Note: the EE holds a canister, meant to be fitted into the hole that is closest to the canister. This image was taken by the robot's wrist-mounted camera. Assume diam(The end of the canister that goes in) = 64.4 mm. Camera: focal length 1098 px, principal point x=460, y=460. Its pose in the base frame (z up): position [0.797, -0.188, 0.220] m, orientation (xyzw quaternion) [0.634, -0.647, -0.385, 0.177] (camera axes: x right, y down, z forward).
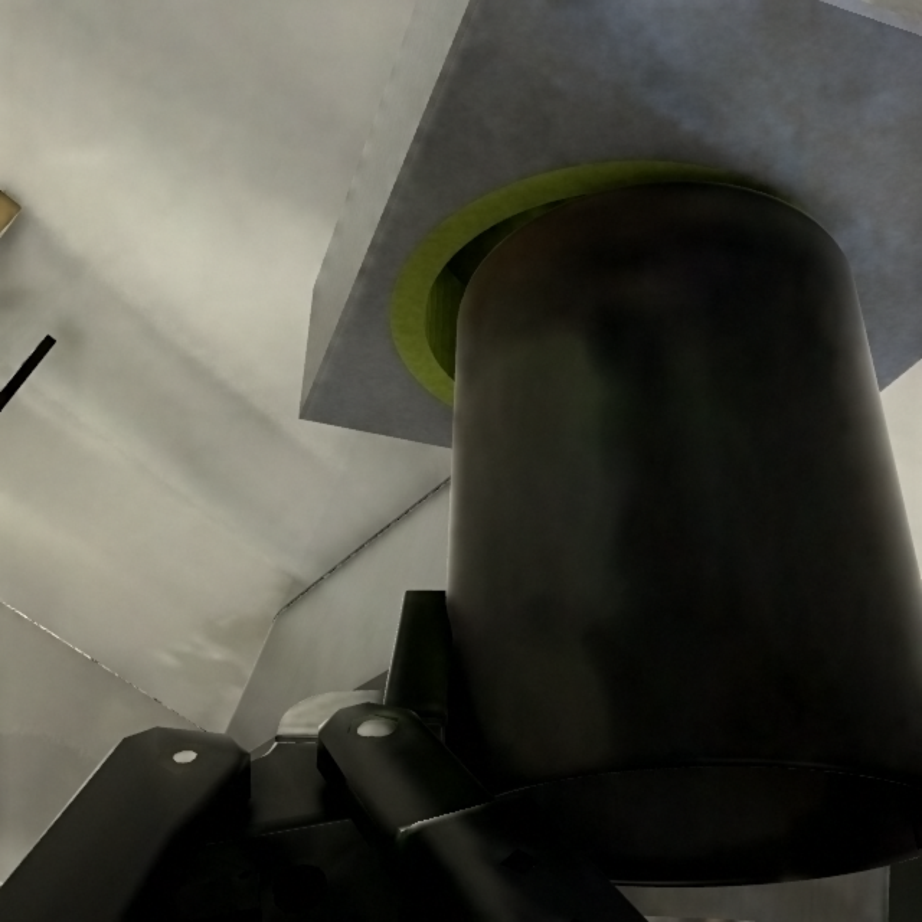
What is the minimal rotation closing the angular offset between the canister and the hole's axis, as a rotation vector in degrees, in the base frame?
[0, -1, 0]
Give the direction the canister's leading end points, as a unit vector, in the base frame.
[0.20, 0.21, -0.96]
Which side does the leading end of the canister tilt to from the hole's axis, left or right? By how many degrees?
0 deg
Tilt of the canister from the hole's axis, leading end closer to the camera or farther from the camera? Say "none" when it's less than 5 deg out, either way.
none
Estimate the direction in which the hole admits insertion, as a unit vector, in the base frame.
[0.23, 0.20, -0.95]
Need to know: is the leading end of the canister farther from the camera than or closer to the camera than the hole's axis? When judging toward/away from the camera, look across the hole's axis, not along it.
closer
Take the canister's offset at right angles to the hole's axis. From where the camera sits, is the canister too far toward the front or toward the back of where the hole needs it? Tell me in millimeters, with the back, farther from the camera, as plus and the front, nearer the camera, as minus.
-6.4 mm
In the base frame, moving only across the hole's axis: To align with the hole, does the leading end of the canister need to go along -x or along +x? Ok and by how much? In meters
0.0064 m -x
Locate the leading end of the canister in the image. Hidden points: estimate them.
x=650, y=315
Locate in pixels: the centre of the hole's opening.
x=612, y=326
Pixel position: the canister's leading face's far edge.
x=654, y=421
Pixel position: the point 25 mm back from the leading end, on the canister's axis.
x=661, y=444
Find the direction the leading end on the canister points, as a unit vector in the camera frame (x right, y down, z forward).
[0.02, -0.85, 0.52]
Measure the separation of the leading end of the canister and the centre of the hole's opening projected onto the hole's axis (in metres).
0.0034
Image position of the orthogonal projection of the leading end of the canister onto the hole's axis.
x=613, y=342
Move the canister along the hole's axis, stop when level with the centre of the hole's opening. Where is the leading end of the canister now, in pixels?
x=648, y=299
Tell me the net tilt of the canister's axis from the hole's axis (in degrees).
1
